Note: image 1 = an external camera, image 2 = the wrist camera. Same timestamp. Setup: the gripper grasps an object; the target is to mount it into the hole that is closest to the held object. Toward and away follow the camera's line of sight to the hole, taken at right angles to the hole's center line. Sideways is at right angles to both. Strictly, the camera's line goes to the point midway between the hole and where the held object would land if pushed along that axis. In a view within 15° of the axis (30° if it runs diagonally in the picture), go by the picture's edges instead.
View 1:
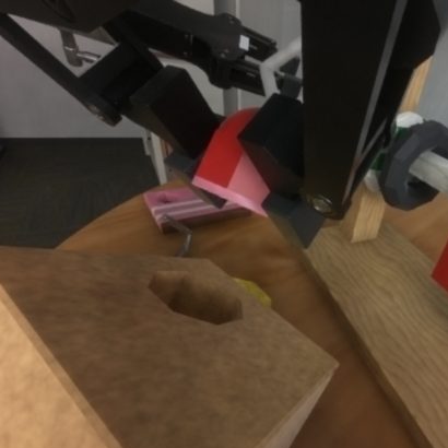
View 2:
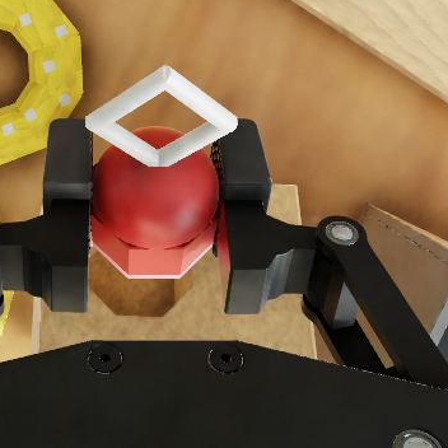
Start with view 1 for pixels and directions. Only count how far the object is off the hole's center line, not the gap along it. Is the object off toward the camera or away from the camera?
toward the camera
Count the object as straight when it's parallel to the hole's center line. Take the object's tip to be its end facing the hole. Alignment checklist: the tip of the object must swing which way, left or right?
left
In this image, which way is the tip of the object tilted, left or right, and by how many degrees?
Right, 5 degrees
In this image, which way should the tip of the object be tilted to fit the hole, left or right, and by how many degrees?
Left, 5 degrees
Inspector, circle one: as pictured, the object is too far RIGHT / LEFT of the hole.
Left
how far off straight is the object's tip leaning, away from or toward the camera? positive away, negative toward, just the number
-6°
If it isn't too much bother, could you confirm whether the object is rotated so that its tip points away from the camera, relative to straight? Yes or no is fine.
No
